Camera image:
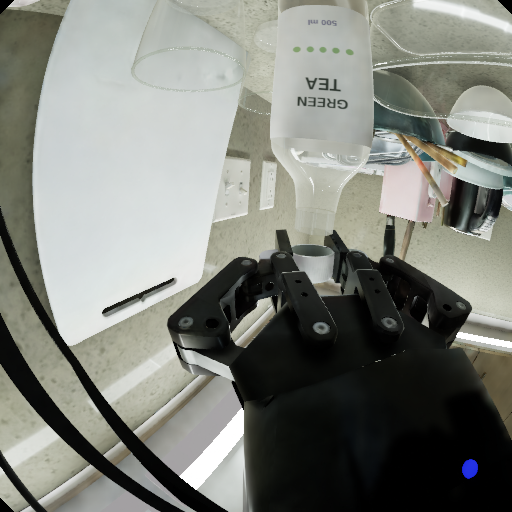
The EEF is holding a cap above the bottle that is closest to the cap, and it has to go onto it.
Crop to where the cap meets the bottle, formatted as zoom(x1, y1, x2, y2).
zoom(270, 200, 370, 300)
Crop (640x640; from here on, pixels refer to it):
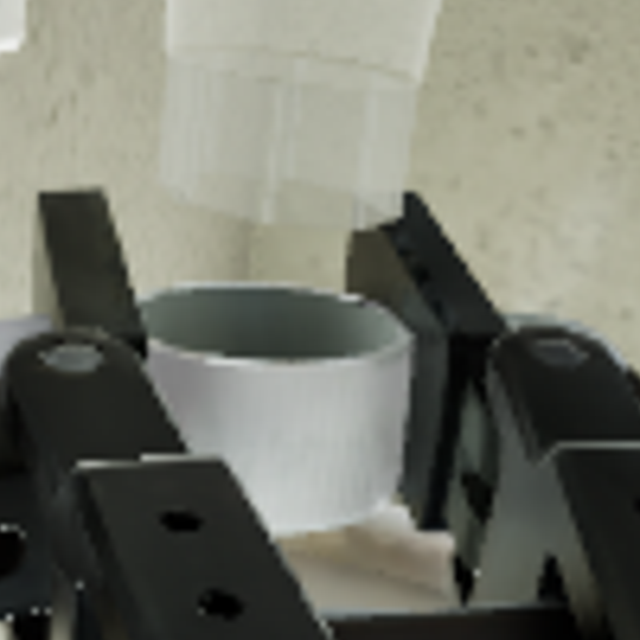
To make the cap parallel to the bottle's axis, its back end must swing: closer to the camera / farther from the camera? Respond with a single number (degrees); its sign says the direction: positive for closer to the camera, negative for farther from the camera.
0
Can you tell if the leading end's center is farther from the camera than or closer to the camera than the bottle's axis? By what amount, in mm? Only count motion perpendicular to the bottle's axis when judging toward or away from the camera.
Hard to tell from this view: somewhere between 11 mm closer and 3 mm farther. I'd look again from closer, or from another side.
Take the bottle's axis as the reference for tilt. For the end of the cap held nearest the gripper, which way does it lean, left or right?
right
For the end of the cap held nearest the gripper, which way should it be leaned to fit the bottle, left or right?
left
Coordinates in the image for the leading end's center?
(262, 320)
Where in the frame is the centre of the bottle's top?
(277, 198)
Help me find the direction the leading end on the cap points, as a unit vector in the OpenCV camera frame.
[-0.01, -0.95, -0.31]
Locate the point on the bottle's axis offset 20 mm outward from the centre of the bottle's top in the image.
(252, 384)
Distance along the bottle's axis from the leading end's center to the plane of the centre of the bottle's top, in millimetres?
11 mm
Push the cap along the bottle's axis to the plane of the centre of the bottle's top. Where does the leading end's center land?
(276, 212)
